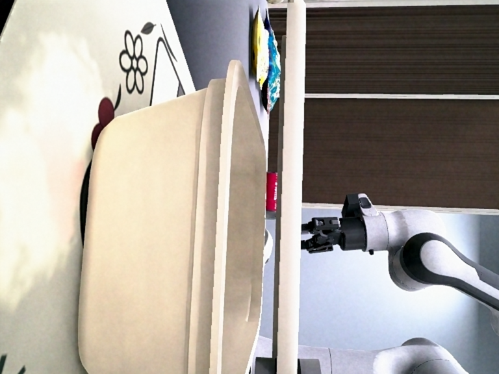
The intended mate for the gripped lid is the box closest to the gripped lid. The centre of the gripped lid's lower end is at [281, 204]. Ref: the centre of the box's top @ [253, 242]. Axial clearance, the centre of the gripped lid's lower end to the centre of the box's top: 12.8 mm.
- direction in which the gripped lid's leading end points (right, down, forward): [-0.99, -0.03, 0.10]
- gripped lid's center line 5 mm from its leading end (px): [291, 204]
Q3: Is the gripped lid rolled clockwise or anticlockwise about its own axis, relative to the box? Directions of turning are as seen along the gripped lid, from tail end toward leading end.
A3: anticlockwise
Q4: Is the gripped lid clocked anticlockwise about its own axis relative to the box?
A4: yes
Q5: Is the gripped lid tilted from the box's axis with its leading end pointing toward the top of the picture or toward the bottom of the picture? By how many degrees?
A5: 0°
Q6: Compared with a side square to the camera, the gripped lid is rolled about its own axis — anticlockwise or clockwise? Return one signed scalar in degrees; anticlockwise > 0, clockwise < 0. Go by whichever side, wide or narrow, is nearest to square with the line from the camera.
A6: -2
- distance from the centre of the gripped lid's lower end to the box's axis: 1.89 cm
